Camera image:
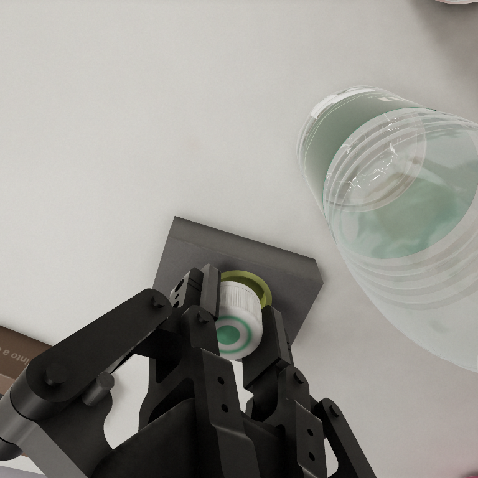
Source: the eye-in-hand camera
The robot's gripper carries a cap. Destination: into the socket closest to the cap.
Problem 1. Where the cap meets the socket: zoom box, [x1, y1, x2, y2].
[120, 150, 320, 350]
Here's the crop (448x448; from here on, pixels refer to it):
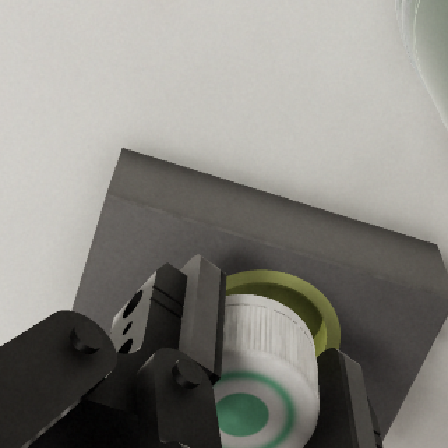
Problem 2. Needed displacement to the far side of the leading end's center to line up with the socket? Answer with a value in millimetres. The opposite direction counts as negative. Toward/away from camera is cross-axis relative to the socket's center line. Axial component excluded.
16.1
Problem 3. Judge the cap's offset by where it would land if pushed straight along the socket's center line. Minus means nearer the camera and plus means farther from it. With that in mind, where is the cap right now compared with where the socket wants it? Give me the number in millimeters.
-16.1 mm
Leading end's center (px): [243, 353]
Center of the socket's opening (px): [261, 338]
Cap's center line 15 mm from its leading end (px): [241, 399]
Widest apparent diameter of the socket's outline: 131 px
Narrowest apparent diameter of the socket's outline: 108 px
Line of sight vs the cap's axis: 36.4 deg
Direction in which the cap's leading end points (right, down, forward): [0.00, -0.45, 0.89]
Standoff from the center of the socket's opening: 28.7 mm
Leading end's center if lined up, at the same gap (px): [261, 414]
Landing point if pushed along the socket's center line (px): [245, 282]
